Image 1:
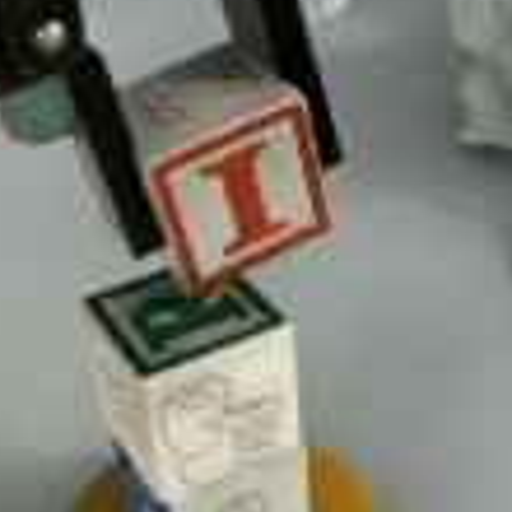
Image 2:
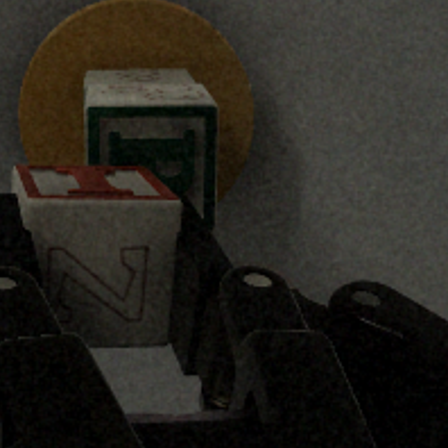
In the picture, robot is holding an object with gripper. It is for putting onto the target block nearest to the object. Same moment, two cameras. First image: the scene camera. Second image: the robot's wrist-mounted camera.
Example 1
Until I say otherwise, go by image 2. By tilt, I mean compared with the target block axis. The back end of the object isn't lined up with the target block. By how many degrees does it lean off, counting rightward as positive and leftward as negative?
+11°

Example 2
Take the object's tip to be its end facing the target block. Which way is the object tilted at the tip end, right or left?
Left

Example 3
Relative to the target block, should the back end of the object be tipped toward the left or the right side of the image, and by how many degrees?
Toward the left side, 11 degrees

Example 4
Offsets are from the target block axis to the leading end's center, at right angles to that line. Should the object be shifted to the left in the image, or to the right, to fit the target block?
It should be shifted to the right.

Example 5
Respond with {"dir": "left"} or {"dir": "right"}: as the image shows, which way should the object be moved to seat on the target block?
{"dir": "right"}

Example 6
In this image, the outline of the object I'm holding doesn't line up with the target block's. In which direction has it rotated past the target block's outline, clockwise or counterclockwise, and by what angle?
Clockwise, 4°.

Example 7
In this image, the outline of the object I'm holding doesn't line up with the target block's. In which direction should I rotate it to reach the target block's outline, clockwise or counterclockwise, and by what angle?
Counterclockwise, 4°.

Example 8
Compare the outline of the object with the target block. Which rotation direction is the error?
Clockwise

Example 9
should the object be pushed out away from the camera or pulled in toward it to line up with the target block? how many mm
pulled in toward the camera, 12.3 mm

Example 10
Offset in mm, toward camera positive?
-12.3 mm
